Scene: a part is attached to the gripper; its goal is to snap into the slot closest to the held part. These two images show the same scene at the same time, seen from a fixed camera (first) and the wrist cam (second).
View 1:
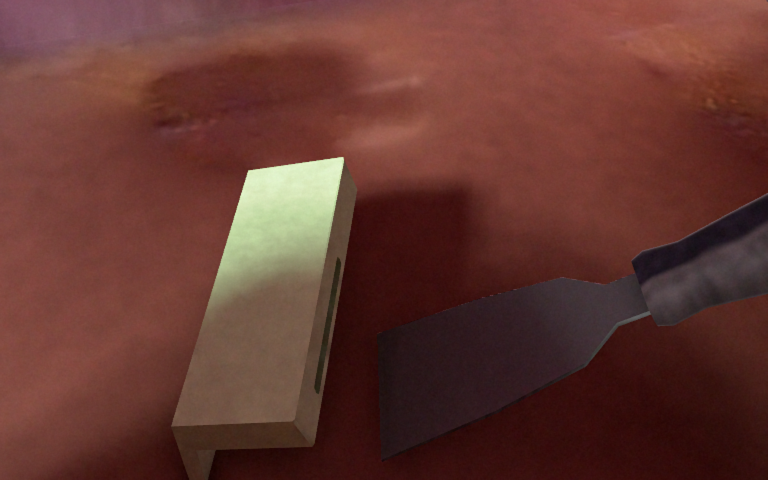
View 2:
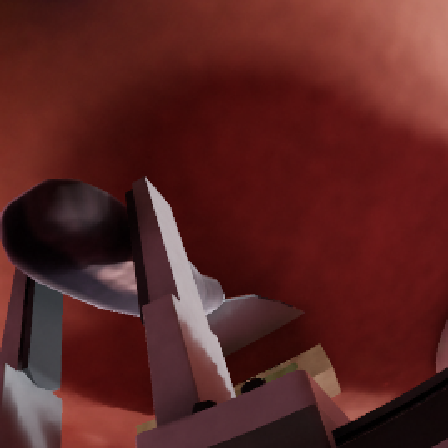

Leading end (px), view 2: (263,335)
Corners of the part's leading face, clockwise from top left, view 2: (223,355), (303,311), (304,313), (223,357)
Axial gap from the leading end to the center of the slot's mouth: 14.1 mm
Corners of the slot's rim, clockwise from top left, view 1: (337,254), (341,262), (318,396), (313,389)
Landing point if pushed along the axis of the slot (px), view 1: (339,395)
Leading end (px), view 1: (379,393)

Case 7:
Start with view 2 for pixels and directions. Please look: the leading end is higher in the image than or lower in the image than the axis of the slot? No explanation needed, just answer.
Higher
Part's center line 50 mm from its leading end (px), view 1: (516,341)
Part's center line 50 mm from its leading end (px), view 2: (232,321)

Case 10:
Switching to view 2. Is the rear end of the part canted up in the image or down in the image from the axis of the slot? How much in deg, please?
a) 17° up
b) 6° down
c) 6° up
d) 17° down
d

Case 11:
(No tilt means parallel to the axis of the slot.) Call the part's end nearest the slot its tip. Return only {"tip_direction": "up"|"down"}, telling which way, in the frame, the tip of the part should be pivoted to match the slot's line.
{"tip_direction": "down"}
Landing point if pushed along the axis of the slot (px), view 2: (269,346)
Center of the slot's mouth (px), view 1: (328,321)

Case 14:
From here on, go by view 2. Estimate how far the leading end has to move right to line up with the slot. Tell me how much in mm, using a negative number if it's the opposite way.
-15.5

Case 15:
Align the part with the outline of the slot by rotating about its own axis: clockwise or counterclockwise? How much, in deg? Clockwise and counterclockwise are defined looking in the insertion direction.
Counterclockwise, 1°

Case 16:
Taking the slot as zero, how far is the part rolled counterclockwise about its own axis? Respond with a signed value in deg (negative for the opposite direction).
-1
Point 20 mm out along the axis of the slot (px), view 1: (385,316)

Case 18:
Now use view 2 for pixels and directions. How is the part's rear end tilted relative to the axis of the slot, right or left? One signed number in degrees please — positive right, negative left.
-8

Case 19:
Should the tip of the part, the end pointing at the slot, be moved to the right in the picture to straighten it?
No
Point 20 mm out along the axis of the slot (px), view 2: (241,373)
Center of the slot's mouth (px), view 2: (251,387)

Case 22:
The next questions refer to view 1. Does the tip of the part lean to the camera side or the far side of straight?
It leans to the far side, by 9°.

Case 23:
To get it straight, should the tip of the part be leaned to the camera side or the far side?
Lean it 9° to the camera side.
